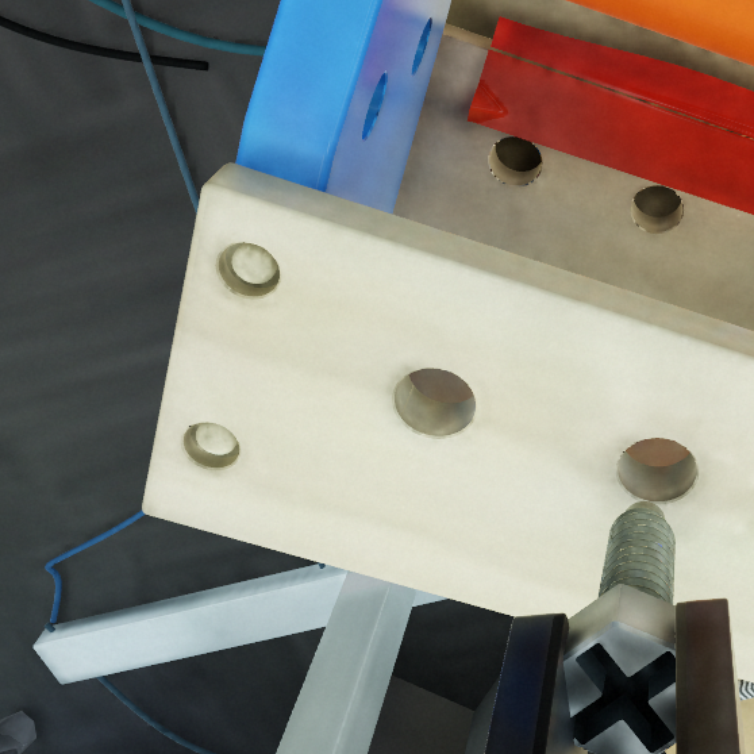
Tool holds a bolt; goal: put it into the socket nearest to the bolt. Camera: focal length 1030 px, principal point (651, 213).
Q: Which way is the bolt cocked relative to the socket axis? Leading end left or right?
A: right

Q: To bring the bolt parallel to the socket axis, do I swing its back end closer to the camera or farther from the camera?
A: farther

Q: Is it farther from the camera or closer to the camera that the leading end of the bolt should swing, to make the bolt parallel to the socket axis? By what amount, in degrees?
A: 17 degrees closer

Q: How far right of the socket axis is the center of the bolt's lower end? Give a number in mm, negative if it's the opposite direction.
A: -2.0

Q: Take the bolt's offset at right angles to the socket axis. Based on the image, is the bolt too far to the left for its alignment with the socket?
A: Yes

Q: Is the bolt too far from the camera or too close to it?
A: Too far from the camera, by 4.4 mm.

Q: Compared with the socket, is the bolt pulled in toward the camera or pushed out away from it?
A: Pushed out
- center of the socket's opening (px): (657, 471)
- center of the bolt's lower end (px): (644, 520)
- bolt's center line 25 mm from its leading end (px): (636, 592)
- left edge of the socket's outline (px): (617, 470)
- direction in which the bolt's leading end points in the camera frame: [0.04, -0.13, 0.99]
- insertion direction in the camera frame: [0.02, -0.42, 0.91]
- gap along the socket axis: 7.6 mm
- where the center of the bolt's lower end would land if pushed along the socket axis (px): (645, 490)
